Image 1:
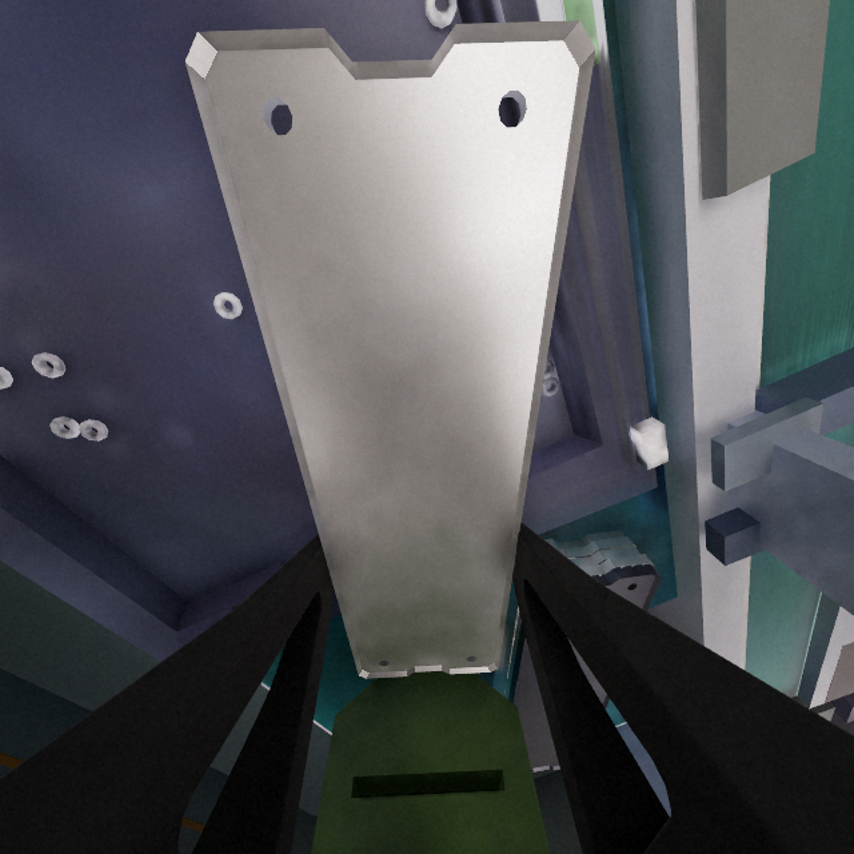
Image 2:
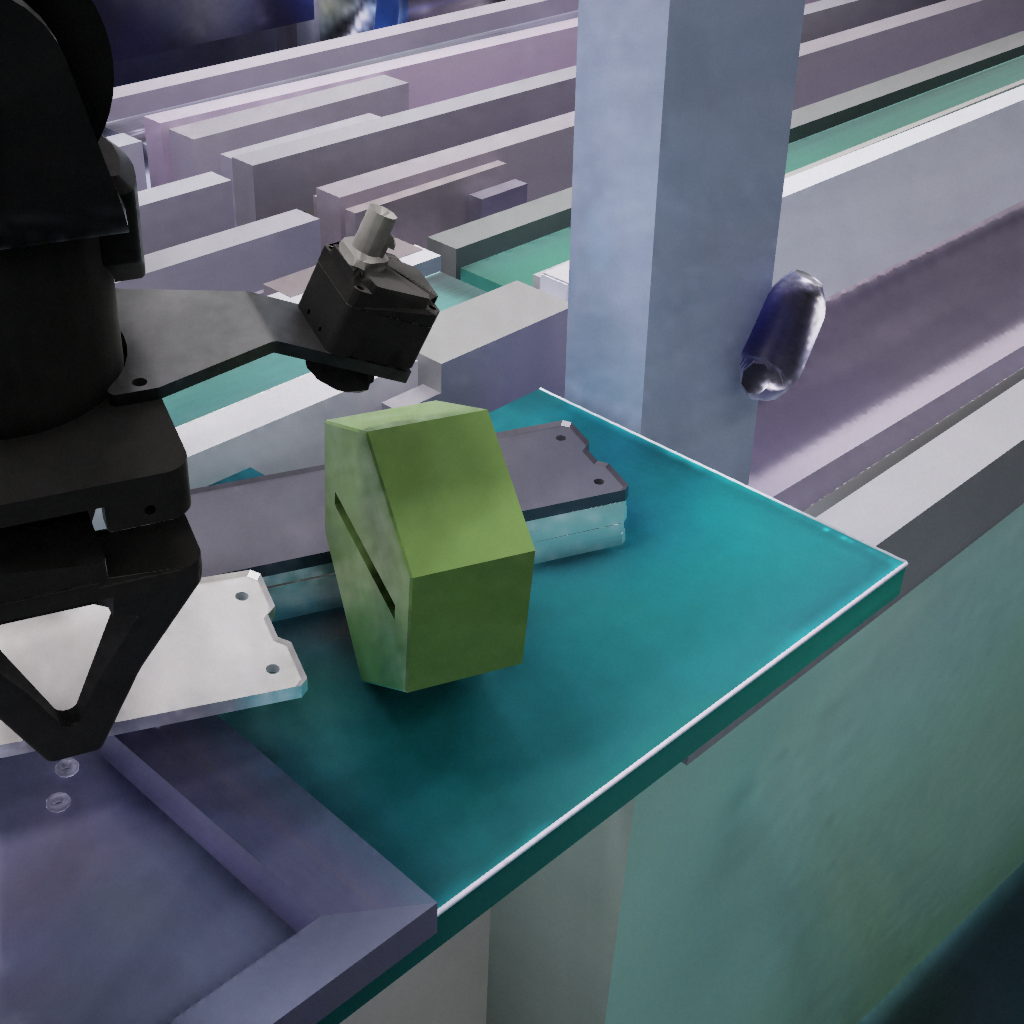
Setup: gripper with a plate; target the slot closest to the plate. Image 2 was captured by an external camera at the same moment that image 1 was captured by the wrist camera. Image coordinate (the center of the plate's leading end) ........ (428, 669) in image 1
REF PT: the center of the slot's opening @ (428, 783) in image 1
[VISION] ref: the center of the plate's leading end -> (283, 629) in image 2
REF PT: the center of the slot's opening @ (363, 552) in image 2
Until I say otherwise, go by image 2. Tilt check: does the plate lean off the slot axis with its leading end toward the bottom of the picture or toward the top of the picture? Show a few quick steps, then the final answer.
Leading end at (283, 629)
50 mm back along its center line: (108, 660)
If it were straight, that would be at (109, 669)
The difference has a component of 8.8 px toward the top of the picture
At about 3.6 px/mm, that's 8.8 / 3.6 = 2.4 mm
Its tail end leans asin(2.4 / 50) = 3° that way, so its leading end points toward the bottom of the picture
Final answer: down

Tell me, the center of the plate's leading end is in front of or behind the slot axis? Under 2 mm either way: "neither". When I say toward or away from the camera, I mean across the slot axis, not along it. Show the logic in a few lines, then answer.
Image 2: leading end at (283, 629), slot at (363, 552)
Image 1: leading end at (428, 669), slot at (428, 783)
Let g be the gap along the axis, d the offset away from image 2's camera, and s the offset downward in image 2
s ≈ 16.5 mm
In image 2 it looks 27.2 mm out along the axis: 0.97 g + 0.25 d - 0.01 s = 27.2
In image 1 it looks 2.9 mm across the axis (right is positive): 0.76 d - 0.65 s = 2.9
Solving: g = 23.6 mm, d = 17.9 mm
Final answer: behind

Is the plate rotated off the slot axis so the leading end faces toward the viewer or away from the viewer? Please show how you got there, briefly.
If it were straight, the plate would be seen about 79° from end-on
It's seen about 76° from end-on
Its tail end leans 79 - 76 = 3° toward the viewer, so its leading end points away from the viewer
Final answer: away
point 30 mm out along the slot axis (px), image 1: (425, 743)
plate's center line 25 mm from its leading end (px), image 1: (426, 633)
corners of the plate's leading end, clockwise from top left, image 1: (364, 665), (493, 659), (495, 672), (363, 679)
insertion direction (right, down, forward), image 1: [0.03, 0.89, 0.46]
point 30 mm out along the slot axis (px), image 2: (260, 574)
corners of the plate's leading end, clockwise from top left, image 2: (259, 569), (309, 680), (308, 692), (259, 580)
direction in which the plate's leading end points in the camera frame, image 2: [0.90, -0.14, 0.40]
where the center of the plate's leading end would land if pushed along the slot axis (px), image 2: (360, 611)
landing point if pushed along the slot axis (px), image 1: (430, 701)
